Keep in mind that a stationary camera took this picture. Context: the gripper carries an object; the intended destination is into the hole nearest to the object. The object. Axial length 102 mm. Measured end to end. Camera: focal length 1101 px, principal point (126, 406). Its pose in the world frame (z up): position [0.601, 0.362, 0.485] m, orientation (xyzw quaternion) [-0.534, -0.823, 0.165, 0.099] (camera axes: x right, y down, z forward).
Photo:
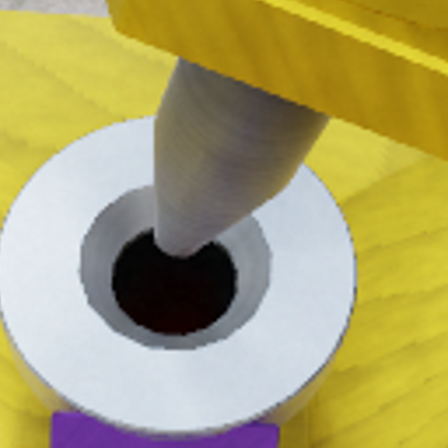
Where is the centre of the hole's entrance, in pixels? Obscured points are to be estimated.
(175, 263)
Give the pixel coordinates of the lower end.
(176, 236)
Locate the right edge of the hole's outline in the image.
(264, 267)
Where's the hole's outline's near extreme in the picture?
(170, 344)
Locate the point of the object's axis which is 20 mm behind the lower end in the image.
(269, 59)
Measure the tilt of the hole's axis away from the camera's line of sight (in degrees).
30 degrees
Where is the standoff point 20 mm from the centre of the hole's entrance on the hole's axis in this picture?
(183, 111)
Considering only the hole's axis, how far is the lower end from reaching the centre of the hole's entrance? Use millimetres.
8 mm
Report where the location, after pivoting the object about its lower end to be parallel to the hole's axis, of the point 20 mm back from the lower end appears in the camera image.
(186, 58)
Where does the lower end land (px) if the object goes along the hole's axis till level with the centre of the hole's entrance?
(174, 284)
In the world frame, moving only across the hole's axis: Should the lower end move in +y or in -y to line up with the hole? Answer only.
-y
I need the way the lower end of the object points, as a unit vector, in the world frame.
[0.12, -0.22, -0.97]
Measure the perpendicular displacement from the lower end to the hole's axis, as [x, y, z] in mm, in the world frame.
[-1.8, -0.7, 0.0]
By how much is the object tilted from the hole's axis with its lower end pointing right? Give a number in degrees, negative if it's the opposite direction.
-14
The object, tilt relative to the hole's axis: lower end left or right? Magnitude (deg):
Left, 14 degrees
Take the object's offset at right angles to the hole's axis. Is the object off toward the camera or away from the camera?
toward the camera
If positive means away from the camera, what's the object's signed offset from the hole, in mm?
-2 mm
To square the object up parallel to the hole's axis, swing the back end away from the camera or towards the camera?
Towards
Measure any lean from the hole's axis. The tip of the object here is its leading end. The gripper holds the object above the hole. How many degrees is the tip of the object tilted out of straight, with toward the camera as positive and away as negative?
+2°
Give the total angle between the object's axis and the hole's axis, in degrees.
14 degrees
